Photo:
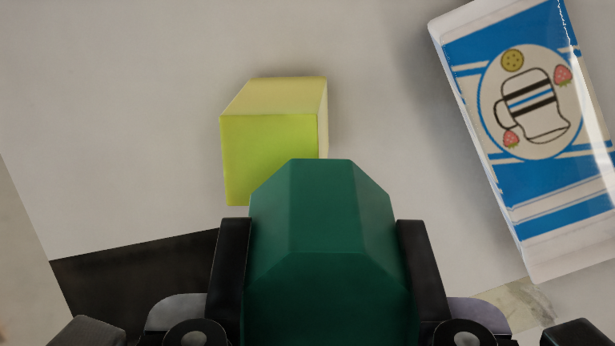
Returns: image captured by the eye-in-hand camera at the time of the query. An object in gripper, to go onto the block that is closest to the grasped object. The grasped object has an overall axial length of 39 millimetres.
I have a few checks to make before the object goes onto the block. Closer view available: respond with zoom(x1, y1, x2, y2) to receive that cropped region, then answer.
zoom(170, 36, 480, 346)
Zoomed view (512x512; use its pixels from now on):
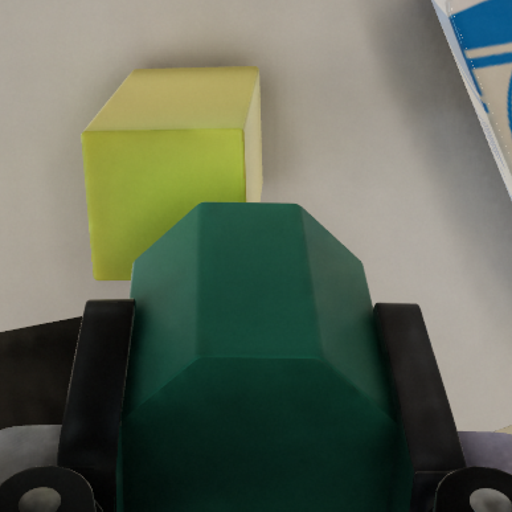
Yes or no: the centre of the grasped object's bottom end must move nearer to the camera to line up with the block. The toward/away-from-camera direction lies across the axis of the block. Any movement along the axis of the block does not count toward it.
Yes
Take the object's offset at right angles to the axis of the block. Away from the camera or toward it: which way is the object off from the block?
away
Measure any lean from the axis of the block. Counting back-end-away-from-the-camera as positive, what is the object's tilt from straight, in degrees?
10 degrees
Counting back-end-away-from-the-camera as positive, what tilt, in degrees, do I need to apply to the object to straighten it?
-10 degrees
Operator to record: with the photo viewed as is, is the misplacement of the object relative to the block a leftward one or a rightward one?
Rightward
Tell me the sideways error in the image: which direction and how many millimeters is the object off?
Right, 18 mm
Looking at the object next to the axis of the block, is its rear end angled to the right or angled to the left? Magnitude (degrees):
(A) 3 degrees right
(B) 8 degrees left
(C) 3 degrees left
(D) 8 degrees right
D
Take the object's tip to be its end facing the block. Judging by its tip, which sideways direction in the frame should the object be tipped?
Right
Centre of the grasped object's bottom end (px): x=248, y=300
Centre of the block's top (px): x=165, y=208
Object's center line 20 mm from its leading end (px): x=252, y=378
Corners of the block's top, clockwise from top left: x=78, y=131, x=244, y=128, x=249, y=281, x=91, y=283
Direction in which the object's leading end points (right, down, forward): [-0.02, -0.51, 0.86]
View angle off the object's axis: 35 degrees
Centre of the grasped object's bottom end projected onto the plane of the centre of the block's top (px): x=255, y=252
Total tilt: 13 degrees
